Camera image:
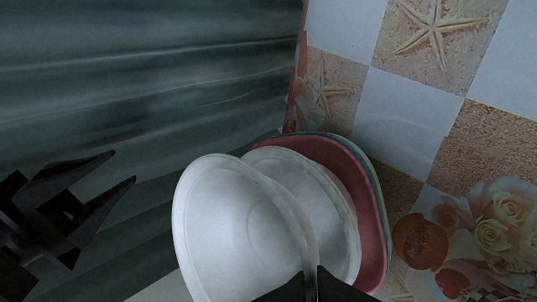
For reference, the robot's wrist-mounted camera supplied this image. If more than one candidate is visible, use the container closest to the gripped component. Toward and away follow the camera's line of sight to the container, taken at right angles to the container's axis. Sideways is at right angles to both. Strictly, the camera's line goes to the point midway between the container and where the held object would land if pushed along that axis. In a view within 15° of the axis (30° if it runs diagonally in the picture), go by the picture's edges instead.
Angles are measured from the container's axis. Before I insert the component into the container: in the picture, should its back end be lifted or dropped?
Dropped
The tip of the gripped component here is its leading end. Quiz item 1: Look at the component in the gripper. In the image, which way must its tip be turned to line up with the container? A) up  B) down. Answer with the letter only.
A
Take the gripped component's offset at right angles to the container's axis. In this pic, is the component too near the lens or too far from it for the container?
Too near
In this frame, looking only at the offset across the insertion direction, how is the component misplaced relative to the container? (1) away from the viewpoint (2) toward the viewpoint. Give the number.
2
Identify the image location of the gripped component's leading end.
[273, 236]
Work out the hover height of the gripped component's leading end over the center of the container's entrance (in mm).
25.1
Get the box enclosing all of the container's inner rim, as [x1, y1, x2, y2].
[231, 154, 348, 298]
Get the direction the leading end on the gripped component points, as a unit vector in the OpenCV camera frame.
[0.69, -0.15, 0.71]
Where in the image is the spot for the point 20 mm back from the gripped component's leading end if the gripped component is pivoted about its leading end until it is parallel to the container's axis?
[254, 249]
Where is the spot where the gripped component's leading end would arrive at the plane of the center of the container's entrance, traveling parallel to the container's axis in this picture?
[294, 221]
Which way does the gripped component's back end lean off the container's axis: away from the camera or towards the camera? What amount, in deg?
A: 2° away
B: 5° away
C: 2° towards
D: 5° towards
D
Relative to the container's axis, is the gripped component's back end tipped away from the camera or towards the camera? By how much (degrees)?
5° towards
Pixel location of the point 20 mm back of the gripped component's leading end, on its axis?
[254, 245]
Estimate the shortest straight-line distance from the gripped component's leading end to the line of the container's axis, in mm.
18.6
